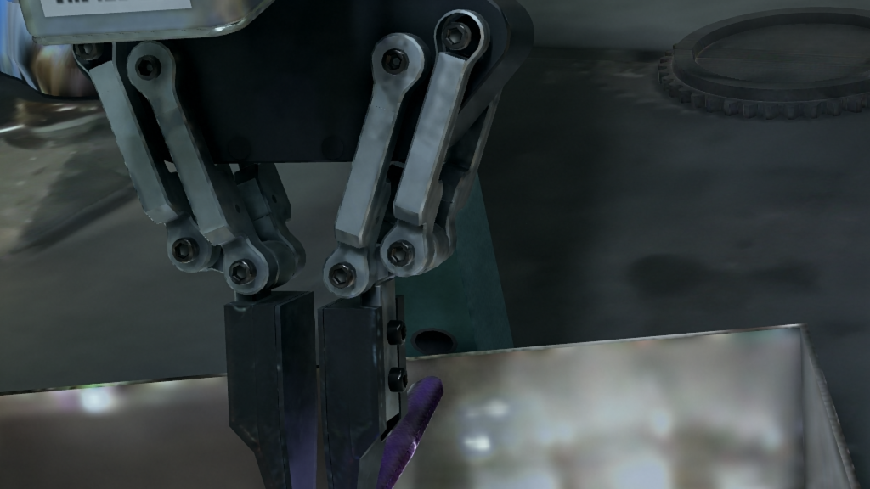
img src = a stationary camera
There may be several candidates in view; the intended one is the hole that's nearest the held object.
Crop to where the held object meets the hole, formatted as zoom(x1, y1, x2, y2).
zoom(330, 260, 520, 450)
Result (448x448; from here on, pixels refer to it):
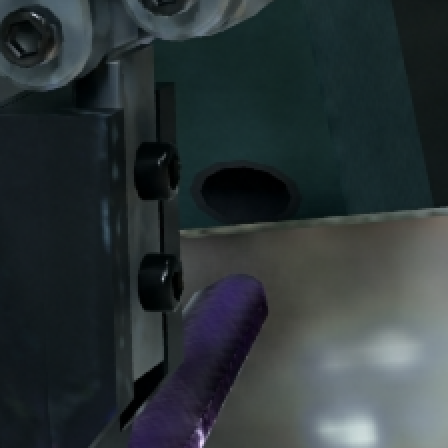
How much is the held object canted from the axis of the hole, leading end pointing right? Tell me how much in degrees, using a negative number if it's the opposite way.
5
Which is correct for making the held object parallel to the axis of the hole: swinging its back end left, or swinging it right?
Right
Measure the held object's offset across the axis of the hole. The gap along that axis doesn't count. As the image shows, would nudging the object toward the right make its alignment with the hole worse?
Yes
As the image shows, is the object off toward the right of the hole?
Yes
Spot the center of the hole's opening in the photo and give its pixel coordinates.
(245, 194)
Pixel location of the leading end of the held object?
(244, 282)
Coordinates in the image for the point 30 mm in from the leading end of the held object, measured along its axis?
(165, 420)
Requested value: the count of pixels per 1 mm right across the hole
8.8
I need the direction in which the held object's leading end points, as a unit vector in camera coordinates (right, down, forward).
[0.27, -0.40, 0.87]
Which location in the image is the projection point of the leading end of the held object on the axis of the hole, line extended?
(213, 277)
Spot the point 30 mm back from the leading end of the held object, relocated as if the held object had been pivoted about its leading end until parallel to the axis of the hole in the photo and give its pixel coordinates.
(190, 428)
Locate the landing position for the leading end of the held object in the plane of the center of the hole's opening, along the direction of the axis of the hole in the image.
(275, 199)
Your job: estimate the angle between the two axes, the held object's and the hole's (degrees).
5°
